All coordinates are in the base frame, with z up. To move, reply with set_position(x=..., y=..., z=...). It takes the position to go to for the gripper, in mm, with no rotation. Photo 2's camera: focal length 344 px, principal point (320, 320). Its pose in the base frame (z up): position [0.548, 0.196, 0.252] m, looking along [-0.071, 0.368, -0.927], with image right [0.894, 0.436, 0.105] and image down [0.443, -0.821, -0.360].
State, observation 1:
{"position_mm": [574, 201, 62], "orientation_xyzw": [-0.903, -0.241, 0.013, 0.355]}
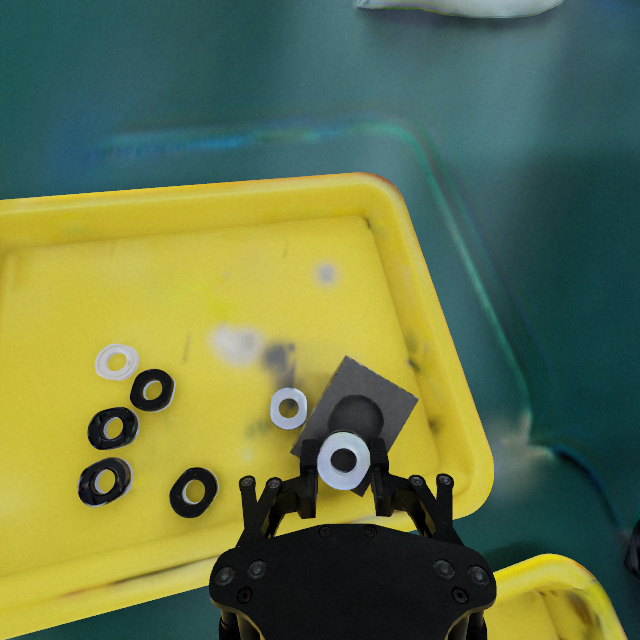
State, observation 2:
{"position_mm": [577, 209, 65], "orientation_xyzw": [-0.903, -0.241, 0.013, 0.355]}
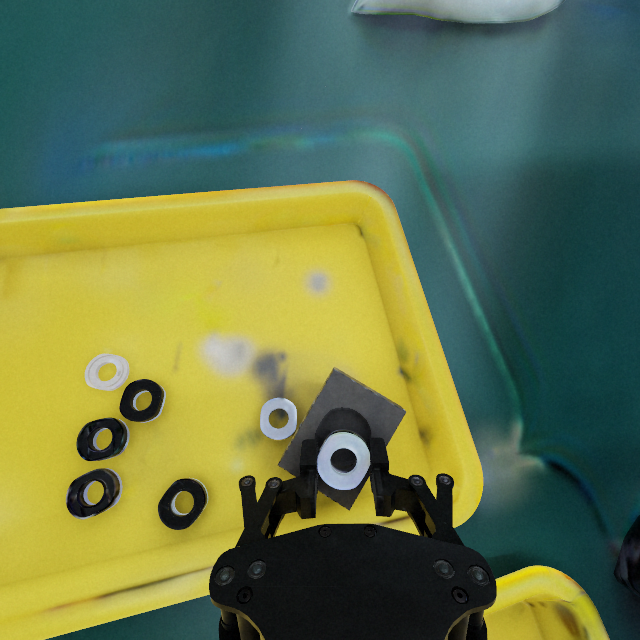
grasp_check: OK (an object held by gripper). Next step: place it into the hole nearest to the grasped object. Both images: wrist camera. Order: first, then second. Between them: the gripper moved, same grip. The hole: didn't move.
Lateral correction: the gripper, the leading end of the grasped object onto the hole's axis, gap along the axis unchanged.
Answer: set_position(x=573, y=216, z=68)
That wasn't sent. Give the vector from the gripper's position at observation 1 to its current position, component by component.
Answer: [3, 8, 3]
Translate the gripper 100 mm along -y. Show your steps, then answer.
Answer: Now at [577, 209, 65]
Move by [0, -100, 0]
x: 577 + 0 = 577
y: 209 - 100 = 109
z: 65 + 0 = 65
=> set_position(x=577, y=109, z=65)
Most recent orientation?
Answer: [-0.903, -0.241, 0.013, 0.355]
